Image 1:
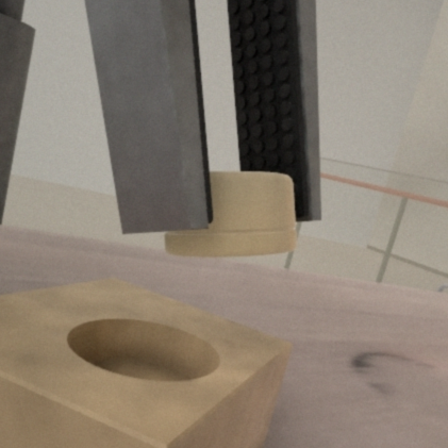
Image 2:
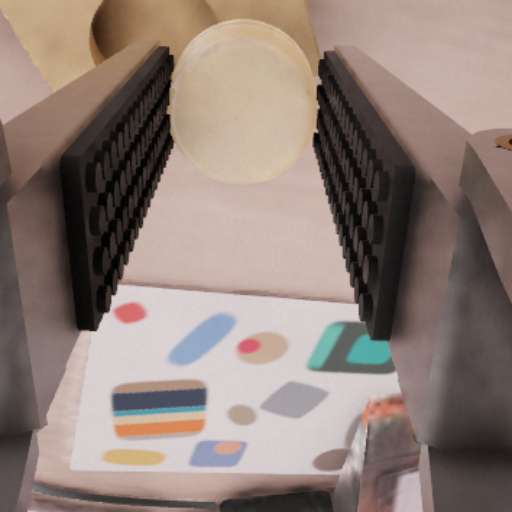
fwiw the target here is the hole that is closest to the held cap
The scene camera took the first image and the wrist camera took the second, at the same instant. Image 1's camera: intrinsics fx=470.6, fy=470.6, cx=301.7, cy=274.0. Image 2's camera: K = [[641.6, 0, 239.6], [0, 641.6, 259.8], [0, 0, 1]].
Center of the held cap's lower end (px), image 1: [232, 250]
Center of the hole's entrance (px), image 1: [147, 346]
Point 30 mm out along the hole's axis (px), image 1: [181, 208]
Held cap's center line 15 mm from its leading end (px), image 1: [230, 185]
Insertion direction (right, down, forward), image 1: [-0.28, 0.95, 0.17]
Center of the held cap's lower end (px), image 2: [243, 92]
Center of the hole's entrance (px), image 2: [156, 45]
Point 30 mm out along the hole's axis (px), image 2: [161, 114]
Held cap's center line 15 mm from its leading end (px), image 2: [241, 113]
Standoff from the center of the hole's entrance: 22.3 mm
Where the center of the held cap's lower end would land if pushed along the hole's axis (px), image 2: [231, 44]
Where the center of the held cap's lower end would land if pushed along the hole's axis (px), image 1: [209, 338]

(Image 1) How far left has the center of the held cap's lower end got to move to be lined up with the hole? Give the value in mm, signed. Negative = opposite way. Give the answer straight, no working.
12.7

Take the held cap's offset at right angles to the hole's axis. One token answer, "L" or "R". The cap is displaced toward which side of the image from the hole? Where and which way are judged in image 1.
R

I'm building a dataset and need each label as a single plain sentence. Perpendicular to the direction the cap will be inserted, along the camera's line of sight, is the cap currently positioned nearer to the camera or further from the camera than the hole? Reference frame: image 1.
It is positioned further from the camera.

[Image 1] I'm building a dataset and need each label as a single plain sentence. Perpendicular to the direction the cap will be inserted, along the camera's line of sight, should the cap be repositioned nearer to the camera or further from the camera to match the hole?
It should be repositioned nearer to the camera.

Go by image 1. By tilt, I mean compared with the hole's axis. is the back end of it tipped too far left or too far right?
left

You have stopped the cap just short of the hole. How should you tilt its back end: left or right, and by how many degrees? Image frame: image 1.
Right, 16°

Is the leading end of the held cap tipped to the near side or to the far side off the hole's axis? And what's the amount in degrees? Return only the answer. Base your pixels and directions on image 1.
Near side, 5 degrees

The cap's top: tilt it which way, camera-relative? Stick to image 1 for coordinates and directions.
Toward the camera.

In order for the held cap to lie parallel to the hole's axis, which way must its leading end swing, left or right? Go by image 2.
Left

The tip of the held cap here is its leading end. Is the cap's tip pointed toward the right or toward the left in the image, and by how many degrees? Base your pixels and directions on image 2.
Toward the right, 6°
